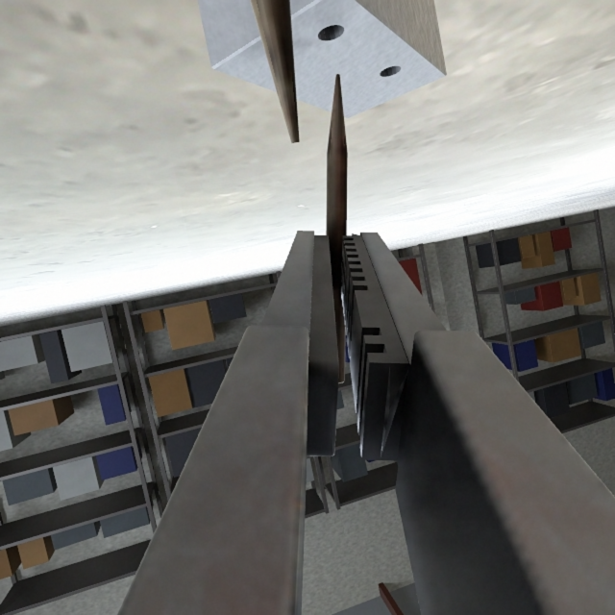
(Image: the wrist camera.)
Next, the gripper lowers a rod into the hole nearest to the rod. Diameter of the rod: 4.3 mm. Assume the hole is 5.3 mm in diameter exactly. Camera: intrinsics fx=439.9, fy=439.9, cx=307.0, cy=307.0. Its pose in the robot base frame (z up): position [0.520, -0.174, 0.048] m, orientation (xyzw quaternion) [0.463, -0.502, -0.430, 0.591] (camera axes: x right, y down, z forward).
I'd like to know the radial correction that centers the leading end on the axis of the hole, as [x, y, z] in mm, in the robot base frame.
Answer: [3.3, 0.8, 0.0]

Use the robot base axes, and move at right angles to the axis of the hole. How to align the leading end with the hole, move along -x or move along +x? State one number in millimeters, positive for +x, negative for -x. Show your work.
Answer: Move right ≈ 0.2 mm, along [0.28, -0.96, 0.00]
Move farther from the camera ≈ -3.4 mm, along [-0.96, -0.28, 0.00]
x: 0.2 × 0.28 + -3.4 × -0.96 = 3.3 mm
=> 3.3

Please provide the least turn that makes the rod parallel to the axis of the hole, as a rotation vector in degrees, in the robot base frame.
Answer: [11, 2, 0]

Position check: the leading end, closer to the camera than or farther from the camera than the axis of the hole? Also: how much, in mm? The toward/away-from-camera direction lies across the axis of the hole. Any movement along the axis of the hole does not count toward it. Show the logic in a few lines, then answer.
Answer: Leading end at (337, 74), hole at (331, 33)
Gap along the axis ≈ 6.8 mm
Pushed straight in, it lands at (331, 41)
Its miss has a component of 8.5 px farther from the camera
Scale that way ≈ 2.52 px/mm
Offset = 8.5 / 2.52 = 3.4 mm
=> 3.4 mm farther

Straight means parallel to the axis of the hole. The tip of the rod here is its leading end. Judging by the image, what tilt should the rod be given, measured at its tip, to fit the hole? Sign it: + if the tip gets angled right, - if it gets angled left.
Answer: -11°

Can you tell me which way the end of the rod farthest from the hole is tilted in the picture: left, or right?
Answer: Left

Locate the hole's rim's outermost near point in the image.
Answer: (329, 25)

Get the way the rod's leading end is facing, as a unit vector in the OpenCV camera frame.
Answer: [0.01, -1.00, -0.07]

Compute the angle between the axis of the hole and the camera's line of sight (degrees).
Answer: 63

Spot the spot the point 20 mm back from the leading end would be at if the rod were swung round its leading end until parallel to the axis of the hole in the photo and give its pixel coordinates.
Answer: (355, 170)
